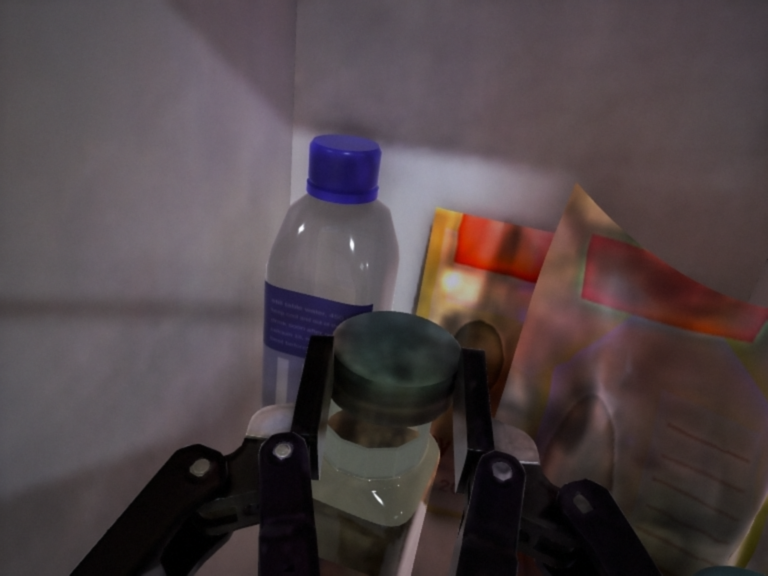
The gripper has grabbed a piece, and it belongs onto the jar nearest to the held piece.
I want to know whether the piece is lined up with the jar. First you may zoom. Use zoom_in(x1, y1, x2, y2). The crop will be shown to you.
zoom_in(270, 300, 510, 540)
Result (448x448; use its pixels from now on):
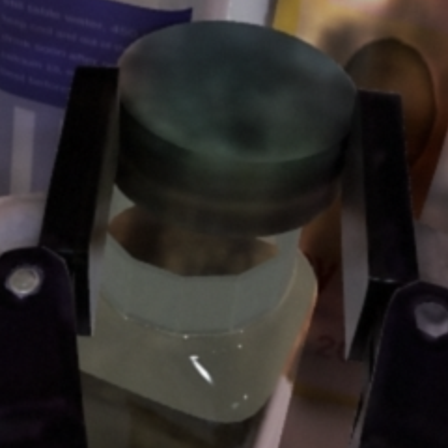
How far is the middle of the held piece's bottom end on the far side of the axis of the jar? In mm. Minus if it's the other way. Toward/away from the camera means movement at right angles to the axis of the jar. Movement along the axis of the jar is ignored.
3.3
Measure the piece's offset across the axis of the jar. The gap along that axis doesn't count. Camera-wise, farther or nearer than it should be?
Farther
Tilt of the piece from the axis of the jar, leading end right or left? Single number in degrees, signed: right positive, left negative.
-1
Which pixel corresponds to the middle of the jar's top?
[196, 206]
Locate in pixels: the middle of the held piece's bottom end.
[224, 154]
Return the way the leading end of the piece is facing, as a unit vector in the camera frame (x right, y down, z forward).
[-0.13, 0.88, 0.45]
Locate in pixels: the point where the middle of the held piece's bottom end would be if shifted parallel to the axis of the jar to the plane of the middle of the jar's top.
[218, 198]
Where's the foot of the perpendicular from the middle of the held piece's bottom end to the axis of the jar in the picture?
[202, 162]
